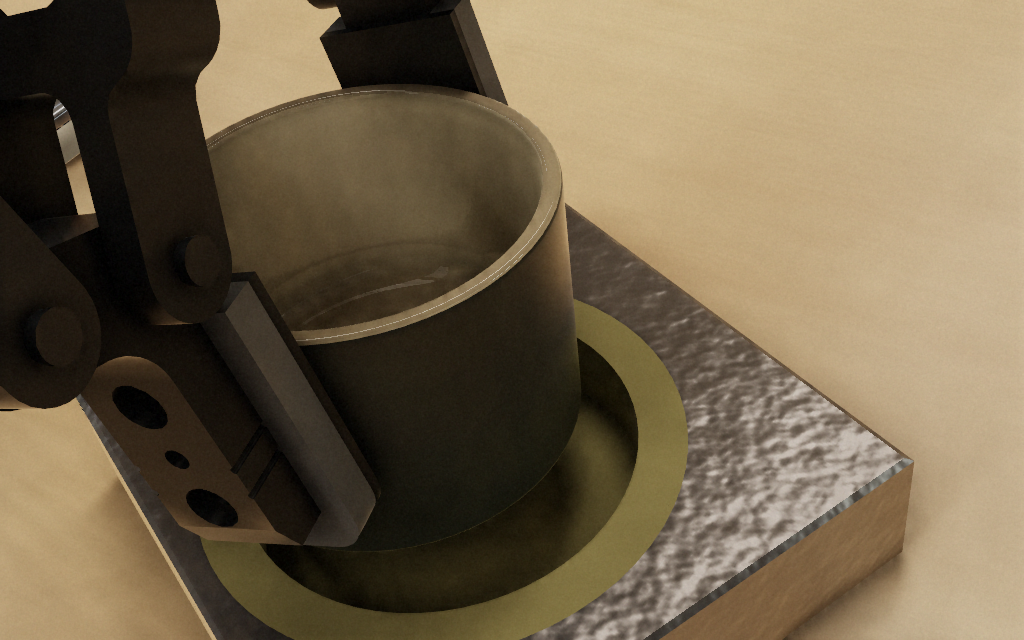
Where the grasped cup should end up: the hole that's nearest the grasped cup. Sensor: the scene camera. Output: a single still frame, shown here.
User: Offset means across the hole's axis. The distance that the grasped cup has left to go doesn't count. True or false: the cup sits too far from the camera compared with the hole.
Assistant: True
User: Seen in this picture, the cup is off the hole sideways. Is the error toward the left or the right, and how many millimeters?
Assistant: Toward the left, 4.5 mm
